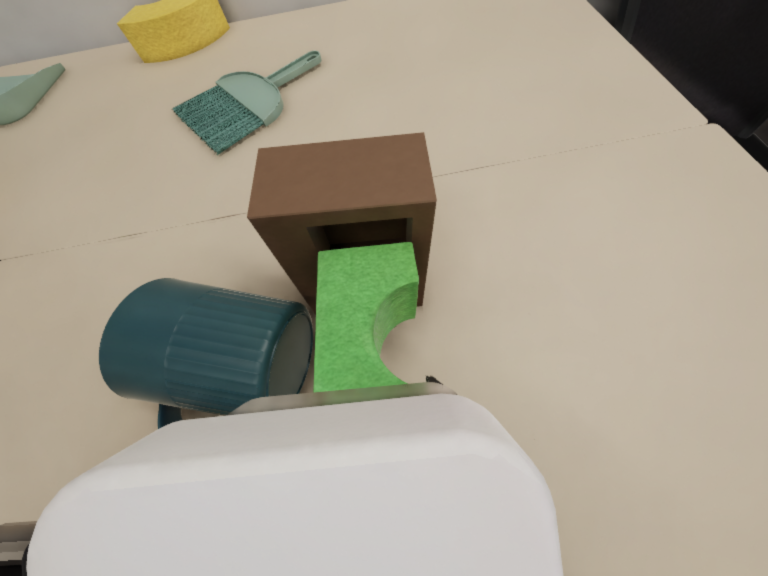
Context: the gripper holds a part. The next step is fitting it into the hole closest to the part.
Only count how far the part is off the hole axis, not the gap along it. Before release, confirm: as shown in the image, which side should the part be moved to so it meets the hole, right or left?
Left
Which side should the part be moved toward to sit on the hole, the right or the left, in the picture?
left
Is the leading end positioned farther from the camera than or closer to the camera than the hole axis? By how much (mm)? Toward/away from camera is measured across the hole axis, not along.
15 mm farther
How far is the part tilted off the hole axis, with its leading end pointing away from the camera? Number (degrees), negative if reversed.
2
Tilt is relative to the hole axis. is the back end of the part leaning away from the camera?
no
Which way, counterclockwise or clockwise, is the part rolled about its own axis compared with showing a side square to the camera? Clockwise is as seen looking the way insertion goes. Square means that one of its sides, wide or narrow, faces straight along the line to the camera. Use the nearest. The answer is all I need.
counterclockwise
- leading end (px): (369, 269)
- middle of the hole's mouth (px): (364, 250)
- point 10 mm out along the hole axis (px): (365, 266)
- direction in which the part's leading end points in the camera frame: [-0.07, -0.88, 0.48]
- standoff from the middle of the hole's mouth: 4 mm
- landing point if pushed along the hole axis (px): (369, 264)
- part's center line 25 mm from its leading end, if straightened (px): (371, 308)
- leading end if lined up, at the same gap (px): (365, 256)
